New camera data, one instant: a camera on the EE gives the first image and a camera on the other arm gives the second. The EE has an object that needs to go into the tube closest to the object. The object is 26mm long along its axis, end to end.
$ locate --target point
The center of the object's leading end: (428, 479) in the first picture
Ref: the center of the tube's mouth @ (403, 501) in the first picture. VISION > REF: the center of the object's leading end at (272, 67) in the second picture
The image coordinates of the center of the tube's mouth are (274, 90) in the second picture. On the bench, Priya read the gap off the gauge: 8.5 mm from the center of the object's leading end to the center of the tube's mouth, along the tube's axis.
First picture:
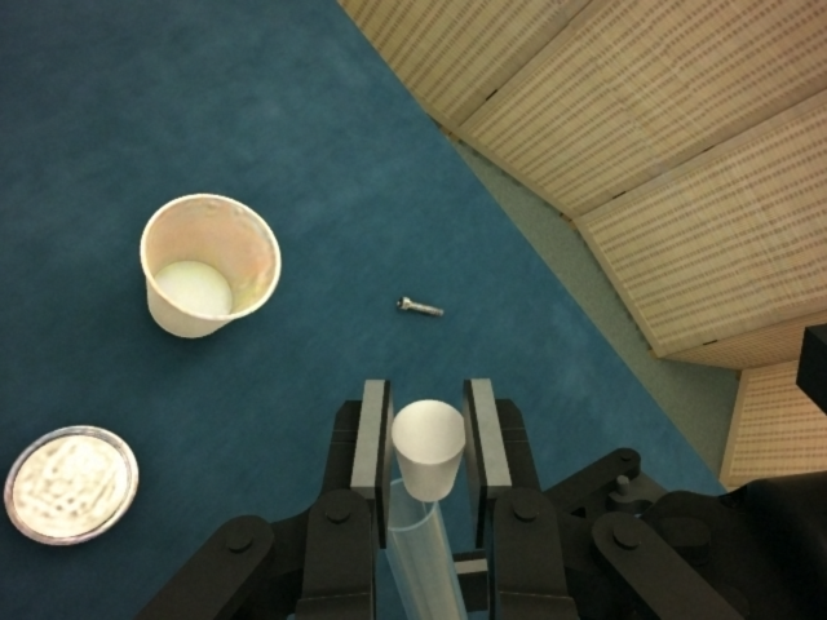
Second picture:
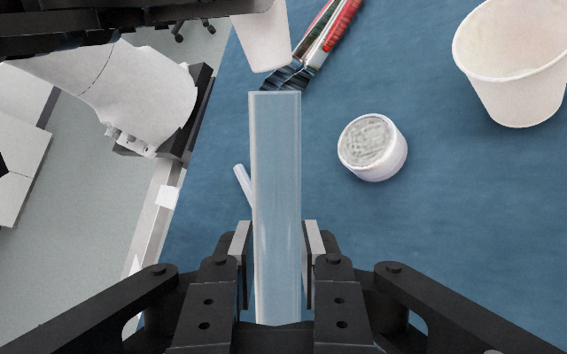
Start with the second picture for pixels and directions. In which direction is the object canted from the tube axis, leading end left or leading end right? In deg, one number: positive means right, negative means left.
14
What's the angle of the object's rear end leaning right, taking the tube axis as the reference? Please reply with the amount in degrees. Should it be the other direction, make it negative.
-14
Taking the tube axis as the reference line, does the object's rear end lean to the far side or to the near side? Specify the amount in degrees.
11° to the near side
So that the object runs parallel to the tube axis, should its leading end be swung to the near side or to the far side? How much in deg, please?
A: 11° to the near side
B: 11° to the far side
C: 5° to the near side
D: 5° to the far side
A
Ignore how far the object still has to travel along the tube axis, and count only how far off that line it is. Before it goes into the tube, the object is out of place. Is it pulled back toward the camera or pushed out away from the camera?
Pulled back
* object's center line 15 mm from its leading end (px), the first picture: (429, 452)
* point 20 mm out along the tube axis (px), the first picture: (390, 454)
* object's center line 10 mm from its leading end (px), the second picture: (265, 38)
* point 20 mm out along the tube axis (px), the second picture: (273, 37)
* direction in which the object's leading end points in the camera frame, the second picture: [0.25, 0.88, 0.41]
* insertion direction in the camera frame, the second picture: [0.01, 0.97, 0.24]
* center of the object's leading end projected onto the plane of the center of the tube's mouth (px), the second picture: (273, 91)
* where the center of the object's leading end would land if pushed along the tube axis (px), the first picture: (433, 498)
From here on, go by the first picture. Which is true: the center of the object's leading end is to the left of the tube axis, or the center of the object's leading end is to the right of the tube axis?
right
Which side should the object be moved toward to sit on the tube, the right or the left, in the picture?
left
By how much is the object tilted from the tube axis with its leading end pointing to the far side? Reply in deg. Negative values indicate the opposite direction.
16
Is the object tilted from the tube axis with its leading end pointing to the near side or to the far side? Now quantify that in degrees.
16° to the far side
